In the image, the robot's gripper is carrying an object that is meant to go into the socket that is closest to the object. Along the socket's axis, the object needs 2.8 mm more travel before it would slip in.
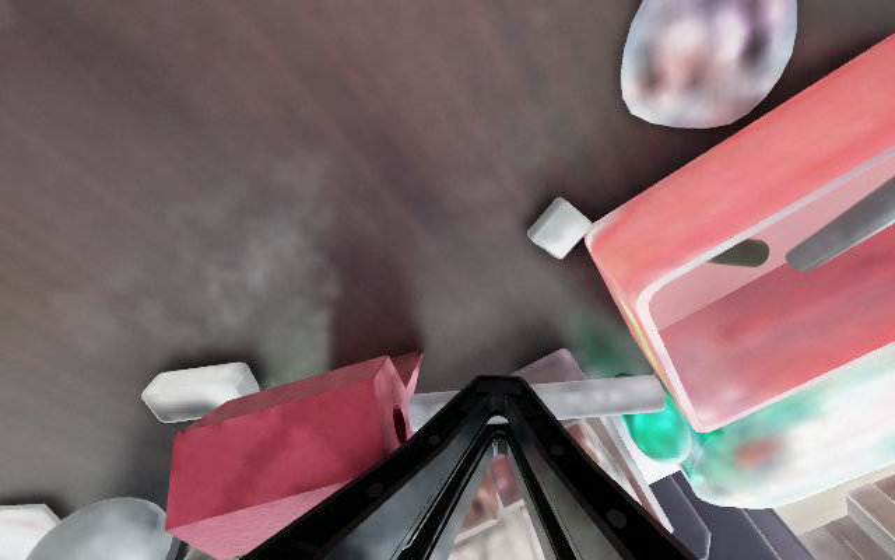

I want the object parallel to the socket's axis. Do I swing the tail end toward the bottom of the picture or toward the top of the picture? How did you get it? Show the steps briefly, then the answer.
Leading end at [410, 412]
50 mm back along its center line: [584, 398]
If it were straight, that would be at [578, 365]
The difference has a component of 33.7 px toward the bottom of the picture
At about 3.78 px/mm, that's 33.7 / 3.78 = 8.9 mm
Its tail end leans asin(8.9 / 50) = 10° that way, so its leading end points toward the top of the picture
Answer: Up
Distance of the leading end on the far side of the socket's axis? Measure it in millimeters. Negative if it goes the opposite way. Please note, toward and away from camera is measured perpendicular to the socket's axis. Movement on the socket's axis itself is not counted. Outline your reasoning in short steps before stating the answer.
Leading end at [410, 412], socket at [400, 424]
Gap along the axis ≈ 2.8 mm
Pushed straight in, it lands at [401, 415]
Its miss has a component of 3.2 px to the far side
Scale that way ≈ 0.94 px/mm
Offset = 3.2 / 0.94 = 3.4 mm
Answer: 3.4
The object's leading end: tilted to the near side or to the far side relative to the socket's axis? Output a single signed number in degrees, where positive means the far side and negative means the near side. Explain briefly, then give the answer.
If it were straight, the object would be seen about 77° from end-on
It's seen about 81° from end-on
Its tail end leans 81 - 77 = 4° to the far side, so its leading end points to the near side
Answer: -4
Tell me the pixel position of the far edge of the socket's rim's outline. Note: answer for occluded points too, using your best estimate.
[405, 422]
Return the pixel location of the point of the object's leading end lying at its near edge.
[407, 413]
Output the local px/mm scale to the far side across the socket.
1.0
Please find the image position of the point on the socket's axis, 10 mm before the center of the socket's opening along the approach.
[434, 415]
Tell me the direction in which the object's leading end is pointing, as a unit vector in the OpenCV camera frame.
[-1.00, 0.09, 0.03]
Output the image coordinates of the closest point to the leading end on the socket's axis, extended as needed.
[409, 421]
